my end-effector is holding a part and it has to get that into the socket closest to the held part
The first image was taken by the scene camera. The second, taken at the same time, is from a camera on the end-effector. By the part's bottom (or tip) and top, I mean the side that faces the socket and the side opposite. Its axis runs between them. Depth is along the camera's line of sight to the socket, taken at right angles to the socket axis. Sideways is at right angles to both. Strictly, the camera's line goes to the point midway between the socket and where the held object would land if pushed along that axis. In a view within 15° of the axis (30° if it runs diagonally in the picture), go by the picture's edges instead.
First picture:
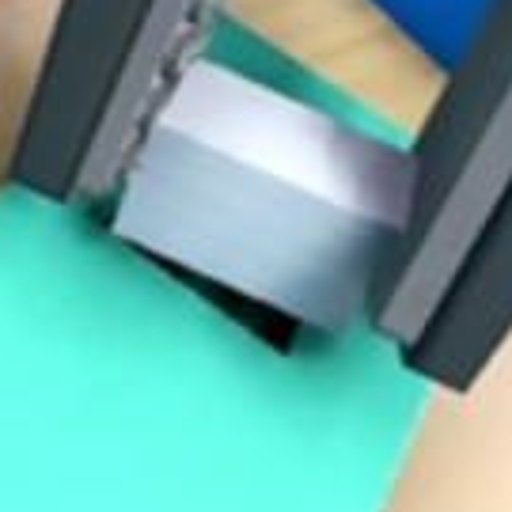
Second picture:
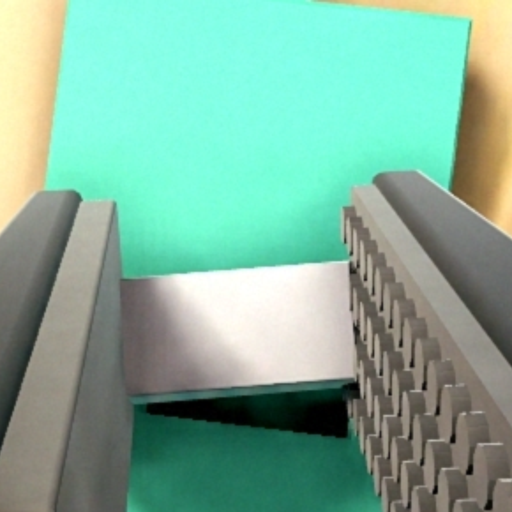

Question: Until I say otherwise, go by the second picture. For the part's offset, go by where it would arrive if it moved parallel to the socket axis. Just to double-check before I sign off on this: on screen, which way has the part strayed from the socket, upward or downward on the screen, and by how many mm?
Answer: Upward, 2.1 mm

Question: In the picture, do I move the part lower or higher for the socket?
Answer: Move it lower in the picture.

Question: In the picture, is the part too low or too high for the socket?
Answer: It's too high in the picture.

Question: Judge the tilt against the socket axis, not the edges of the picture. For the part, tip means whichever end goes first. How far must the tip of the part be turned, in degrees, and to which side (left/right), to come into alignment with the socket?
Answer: 3 degrees, right

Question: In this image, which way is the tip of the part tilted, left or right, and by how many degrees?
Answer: Left, 3 degrees

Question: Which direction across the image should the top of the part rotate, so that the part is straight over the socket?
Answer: Left

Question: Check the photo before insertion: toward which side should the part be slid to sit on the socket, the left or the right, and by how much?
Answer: The right, 1.7 mm

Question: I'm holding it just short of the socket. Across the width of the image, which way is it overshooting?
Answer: To the left.

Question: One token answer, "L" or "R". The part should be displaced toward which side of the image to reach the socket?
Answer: R

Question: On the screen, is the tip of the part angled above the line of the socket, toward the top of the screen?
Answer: Yes

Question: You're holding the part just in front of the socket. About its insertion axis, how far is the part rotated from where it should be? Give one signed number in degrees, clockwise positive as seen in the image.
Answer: -12°

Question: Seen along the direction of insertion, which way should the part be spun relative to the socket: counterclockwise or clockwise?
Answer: It should be spun clockwise.

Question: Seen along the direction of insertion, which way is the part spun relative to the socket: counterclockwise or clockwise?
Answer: It's spun counterclockwise.
